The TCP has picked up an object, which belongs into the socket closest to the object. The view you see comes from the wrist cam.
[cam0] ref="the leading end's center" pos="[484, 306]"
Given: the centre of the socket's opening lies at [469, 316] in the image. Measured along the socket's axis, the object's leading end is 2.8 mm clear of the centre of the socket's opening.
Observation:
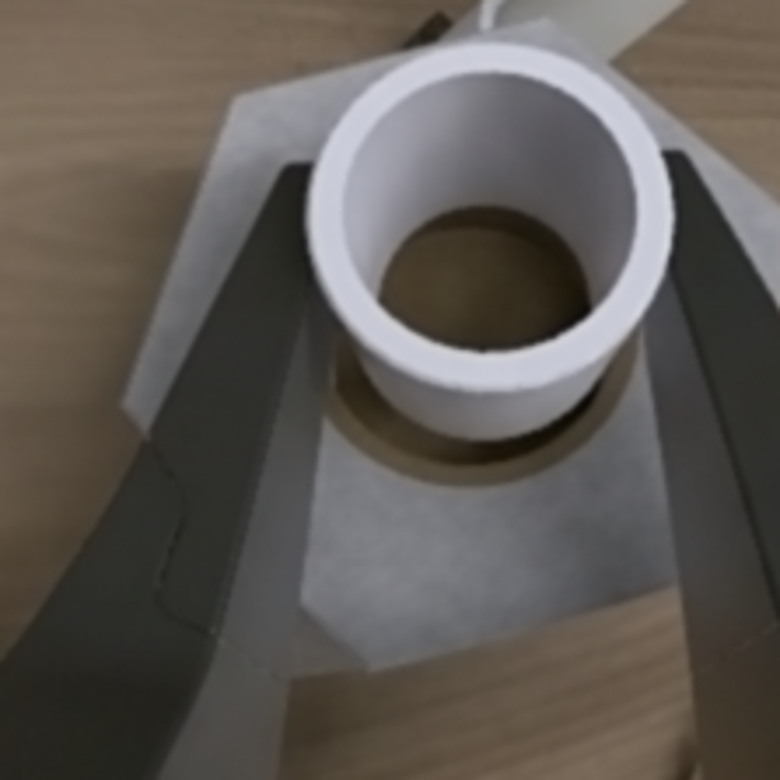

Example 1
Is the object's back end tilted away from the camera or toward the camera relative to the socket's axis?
toward
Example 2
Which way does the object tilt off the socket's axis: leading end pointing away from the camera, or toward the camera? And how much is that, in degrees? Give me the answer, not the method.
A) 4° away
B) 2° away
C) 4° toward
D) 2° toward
A
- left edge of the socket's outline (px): [318, 310]
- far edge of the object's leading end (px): [487, 180]
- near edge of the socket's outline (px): [462, 465]
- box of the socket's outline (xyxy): [318, 178, 618, 465]
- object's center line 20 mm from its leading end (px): [486, 265]
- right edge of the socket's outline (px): [619, 319]
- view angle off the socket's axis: 16°
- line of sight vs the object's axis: 13°
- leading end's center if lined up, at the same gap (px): [469, 310]
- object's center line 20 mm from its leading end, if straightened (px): [487, 253]
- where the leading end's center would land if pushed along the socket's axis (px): [483, 313]
